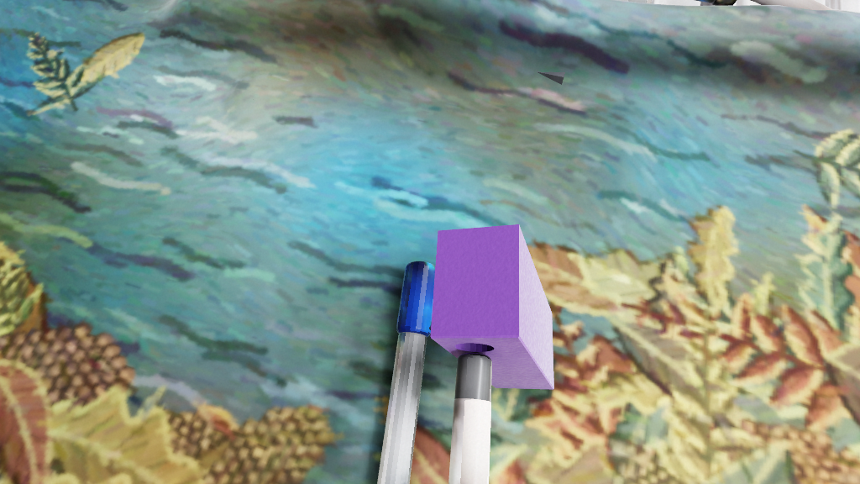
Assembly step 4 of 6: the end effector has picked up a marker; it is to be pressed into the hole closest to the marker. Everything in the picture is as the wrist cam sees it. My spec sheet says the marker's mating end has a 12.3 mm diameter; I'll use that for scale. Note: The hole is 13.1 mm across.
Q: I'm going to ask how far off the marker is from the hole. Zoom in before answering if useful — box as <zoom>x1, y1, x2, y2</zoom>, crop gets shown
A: <zoom>400, 310, 570, 480</zoom>
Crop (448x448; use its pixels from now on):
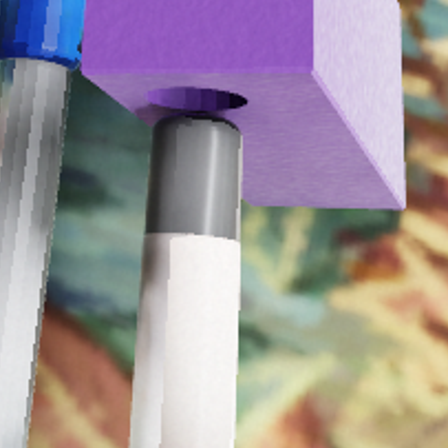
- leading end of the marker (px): (197, 119)
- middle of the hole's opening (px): (195, 99)
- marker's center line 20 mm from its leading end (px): (189, 281)
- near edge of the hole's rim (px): (196, 87)
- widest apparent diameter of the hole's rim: 104 px
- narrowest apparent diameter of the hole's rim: 23 px
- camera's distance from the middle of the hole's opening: 17.0 cm
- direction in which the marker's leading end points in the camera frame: [0.08, -0.92, 0.39]
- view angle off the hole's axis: 78°
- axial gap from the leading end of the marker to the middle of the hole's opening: 1.3 mm
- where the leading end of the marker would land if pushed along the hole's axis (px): (197, 109)
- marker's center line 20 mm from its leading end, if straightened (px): (191, 281)
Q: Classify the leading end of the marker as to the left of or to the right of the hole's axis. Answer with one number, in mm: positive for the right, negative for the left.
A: 0.3
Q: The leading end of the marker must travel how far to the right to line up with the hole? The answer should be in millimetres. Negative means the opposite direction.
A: -0.3
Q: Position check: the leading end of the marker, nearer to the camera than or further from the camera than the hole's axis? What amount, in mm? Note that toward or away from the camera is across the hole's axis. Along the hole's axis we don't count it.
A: 5.9 mm further
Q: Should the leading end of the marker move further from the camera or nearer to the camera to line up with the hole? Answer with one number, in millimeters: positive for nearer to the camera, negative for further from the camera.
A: 5.9
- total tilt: 1°
